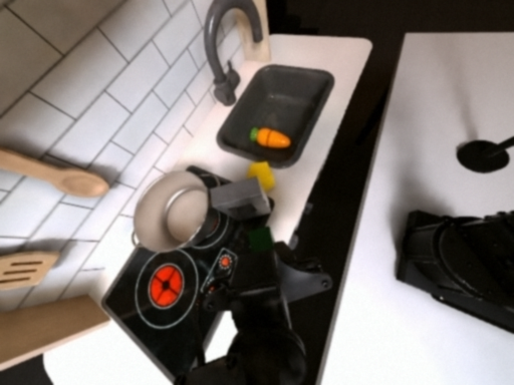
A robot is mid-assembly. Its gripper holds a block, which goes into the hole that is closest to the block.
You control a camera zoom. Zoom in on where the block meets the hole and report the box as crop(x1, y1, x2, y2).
crop(190, 170, 300, 280)
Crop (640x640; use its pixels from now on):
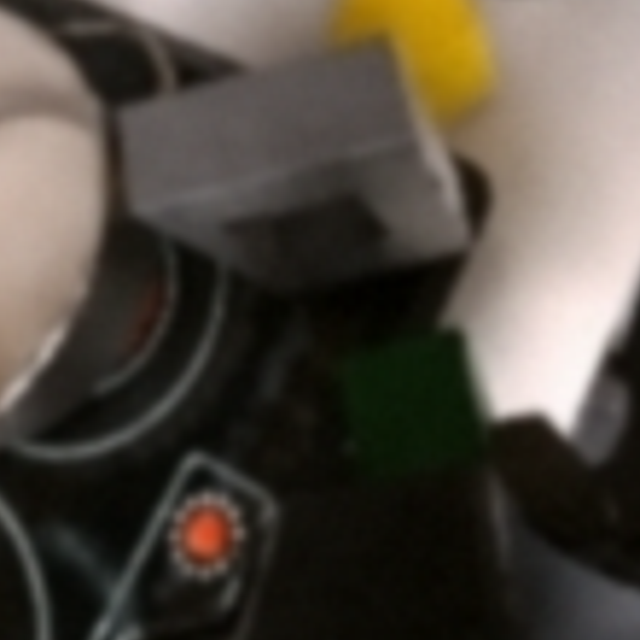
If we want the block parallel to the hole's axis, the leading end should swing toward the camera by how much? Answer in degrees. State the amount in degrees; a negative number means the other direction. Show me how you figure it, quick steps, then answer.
If it were straight, the block would be seen about 83° from end-on
It's seen about 77° from end-on
Its back end leans 83 - 77 = 6° toward the camera, so its leading end points away from the camera
Answer: 6
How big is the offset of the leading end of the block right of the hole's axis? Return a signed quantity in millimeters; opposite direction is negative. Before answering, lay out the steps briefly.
Leading end at (414, 359), hole at (312, 230)
Gap along the axis ≈ 31.3 mm
Pushed straight in, it lands at (385, 222)
Its miss has a component of 72.9 px right
Scale that way ≈ 4.39 px/mm
Offset = 72.9 / 4.39 = 16.6 mm
Answer: 16.6
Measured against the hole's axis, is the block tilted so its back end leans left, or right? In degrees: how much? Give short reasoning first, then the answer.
Leading end at (414, 359)
20 mm back along its center line: (434, 454)
If it were straight, that would be at (434, 455)
The difference has a component of 0.1 px right
At about 4.77 px/mm, that's 0.1 / 4.77 = 0.0 mm
Its back end leans asin(0.0 / 20) = 0° that way
Answer: 0°
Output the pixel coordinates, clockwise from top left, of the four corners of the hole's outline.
(216, 224), (352, 188), (393, 235), (280, 264)
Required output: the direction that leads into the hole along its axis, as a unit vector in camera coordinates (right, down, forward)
[-0.20, -0.91, 0.37]
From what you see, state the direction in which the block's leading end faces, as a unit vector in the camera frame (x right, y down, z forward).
[-0.20, -0.87, 0.45]
